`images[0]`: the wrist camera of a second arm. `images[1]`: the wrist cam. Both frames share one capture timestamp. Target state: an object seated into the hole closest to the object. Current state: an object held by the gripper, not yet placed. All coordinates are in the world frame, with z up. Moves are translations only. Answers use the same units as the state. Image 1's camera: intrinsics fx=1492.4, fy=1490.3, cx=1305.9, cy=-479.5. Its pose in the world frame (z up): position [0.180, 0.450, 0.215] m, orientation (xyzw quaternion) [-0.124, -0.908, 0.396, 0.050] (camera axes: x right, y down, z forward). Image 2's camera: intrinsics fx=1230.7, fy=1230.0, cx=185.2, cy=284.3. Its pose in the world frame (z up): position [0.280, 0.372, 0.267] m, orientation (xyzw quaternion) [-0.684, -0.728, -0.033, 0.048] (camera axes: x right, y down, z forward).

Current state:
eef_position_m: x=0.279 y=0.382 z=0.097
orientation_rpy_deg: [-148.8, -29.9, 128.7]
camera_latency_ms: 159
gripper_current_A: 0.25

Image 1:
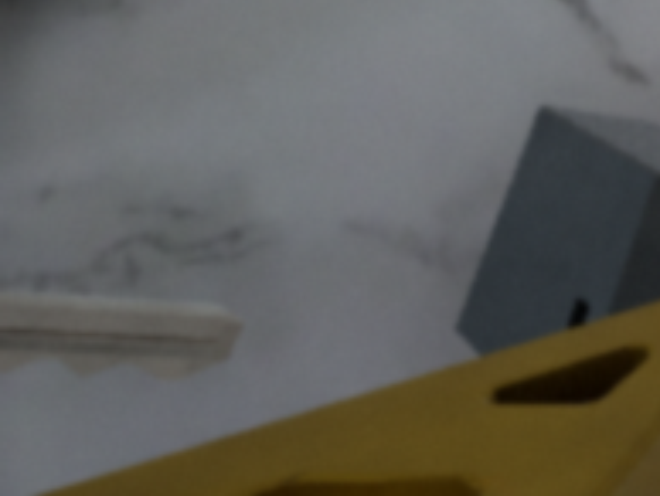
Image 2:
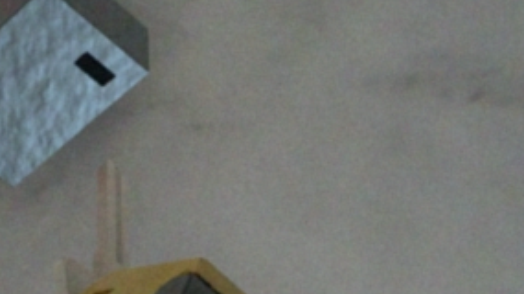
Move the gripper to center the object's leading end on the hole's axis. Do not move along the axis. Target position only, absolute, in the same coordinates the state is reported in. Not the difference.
x=0.281 y=0.379 z=0.095

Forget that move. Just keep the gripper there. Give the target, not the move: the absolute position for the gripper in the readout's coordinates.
x=0.279 y=0.382 z=0.097
